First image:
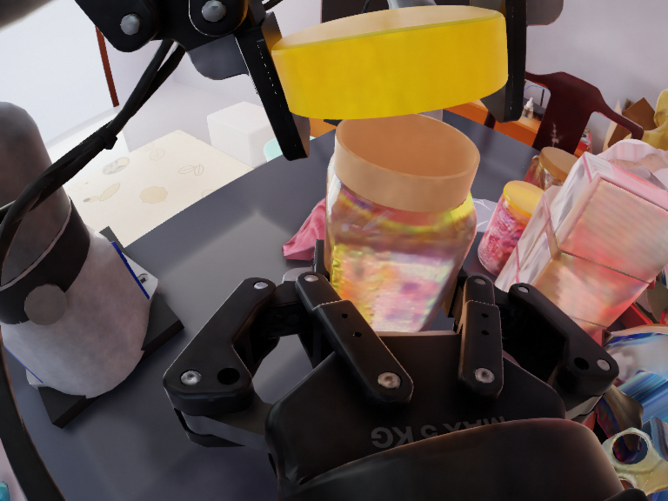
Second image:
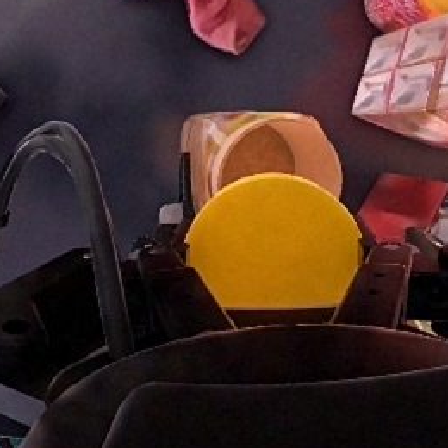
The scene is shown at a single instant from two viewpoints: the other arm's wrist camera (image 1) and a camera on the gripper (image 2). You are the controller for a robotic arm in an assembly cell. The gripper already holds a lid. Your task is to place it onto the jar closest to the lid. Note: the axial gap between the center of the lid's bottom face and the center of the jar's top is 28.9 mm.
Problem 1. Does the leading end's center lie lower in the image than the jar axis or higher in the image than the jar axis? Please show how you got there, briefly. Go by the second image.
Leading end at (272, 255), jar at (282, 183)
Gap along the axis ≈ 28.9 mm
Pushed straight on, it lands at (251, 236)
Its miss has a component of 51.9 px toward the bottom of the picture
Scale that way ≈ 2.39 px/mm
Offset = 51.9 / 2.39 = 21.7 mm
=> lower

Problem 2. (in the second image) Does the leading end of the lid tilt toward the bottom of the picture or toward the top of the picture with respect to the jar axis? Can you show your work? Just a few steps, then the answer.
Leading end at (272, 255)
10 mm back along its center line: (273, 263)
If it were straight, that would be at (282, 263)
The difference has a component of 1.0 px toward the top of the picture
At about 2.85 px/mm, that's 1.0 / 2.85 = 0.4 mm
Its tail end leans asin(0.4 / 10) = 2° that way, so its leading end points toward the bottom of the picture
=> down

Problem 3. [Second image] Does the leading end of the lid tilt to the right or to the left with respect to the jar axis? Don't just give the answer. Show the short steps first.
Leading end at (272, 255)
10 mm back along its center line: (273, 263)
If it were straight, that would be at (282, 263)
The difference has a component of 8.1 px to the left
At about 2.94 px/mm, that's 8.1 / 2.94 = 2.8 mm
Its tail end leans asin(2.8 / 10) = 16° that way, so its leading end points to the right
=> right

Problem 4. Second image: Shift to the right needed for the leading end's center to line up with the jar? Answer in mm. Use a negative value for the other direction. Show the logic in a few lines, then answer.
Leading end at (272, 255), jar at (282, 183)
Gap along the axis ≈ 28.9 mm
Pushed straight on, it lands at (251, 236)
Its miss has a component of 31.1 px to the left
Scale that way ≈ 2.38 px/mm
Offset = 31.1 / 2.38 = 13.1 mm
=> 13.1
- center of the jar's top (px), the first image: (409, 137)
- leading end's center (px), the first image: (393, 74)
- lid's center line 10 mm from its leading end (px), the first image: (387, 39)
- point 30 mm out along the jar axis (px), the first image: (422, 58)
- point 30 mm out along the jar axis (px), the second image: (309, 193)
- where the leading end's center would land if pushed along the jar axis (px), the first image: (381, 165)
